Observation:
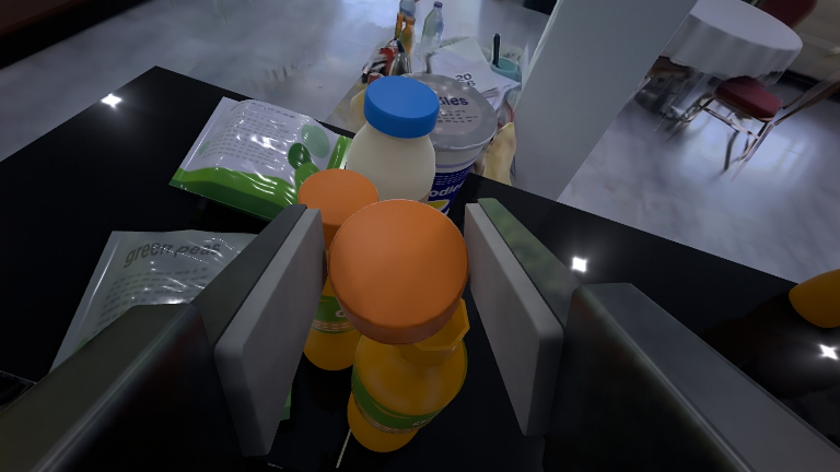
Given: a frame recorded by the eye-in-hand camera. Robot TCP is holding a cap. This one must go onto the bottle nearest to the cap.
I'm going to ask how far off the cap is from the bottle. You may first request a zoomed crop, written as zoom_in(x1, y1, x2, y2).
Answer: zoom_in(230, 180, 500, 450)
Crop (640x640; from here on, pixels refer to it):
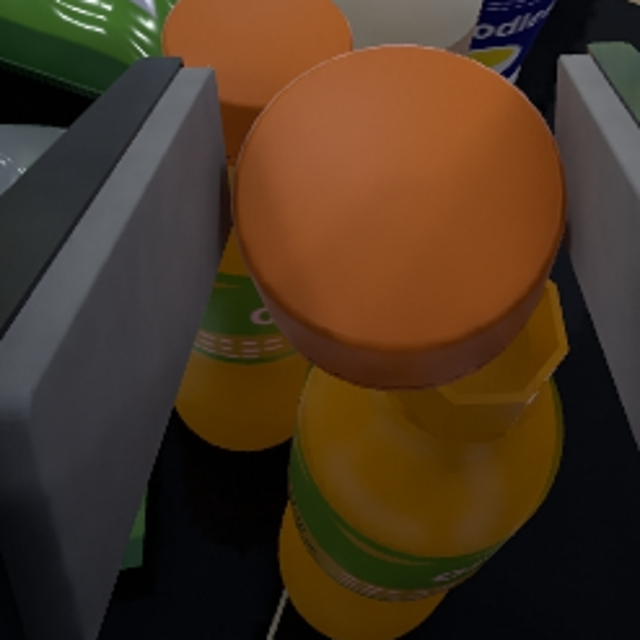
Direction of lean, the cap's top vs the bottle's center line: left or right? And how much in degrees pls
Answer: 4 deg left
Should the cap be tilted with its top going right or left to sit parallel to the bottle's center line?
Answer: Right
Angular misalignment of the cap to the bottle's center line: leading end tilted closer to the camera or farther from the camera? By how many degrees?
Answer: 13 deg farther
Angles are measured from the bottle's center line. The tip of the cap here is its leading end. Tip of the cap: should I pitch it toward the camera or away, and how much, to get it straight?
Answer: Toward, 13°
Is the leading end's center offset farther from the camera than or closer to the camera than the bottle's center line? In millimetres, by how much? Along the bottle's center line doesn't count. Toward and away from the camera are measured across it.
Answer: 10.9 mm closer
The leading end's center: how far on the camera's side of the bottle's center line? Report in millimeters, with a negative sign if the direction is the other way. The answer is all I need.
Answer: +10.9
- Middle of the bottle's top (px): (480, 318)
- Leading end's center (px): (402, 244)
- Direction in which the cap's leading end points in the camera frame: [-0.04, 0.45, 0.89]
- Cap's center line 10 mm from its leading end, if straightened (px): (416, 196)
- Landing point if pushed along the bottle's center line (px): (372, 349)
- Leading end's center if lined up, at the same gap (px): (533, 212)
